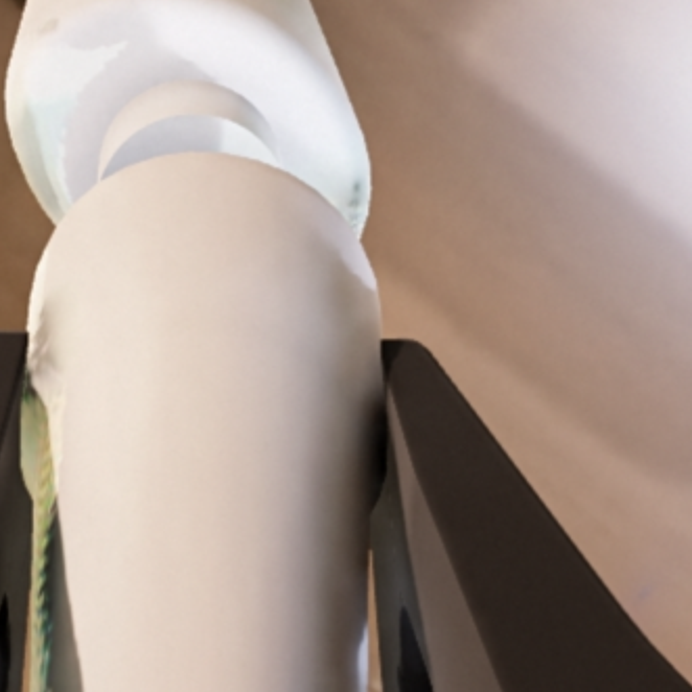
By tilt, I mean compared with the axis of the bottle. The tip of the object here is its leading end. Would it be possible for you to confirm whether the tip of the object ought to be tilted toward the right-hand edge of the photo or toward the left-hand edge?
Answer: It ought to be tilted toward the left-hand edge.
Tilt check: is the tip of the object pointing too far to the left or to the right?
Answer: right
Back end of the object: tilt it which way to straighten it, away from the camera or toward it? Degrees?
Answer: Toward the camera, 9°
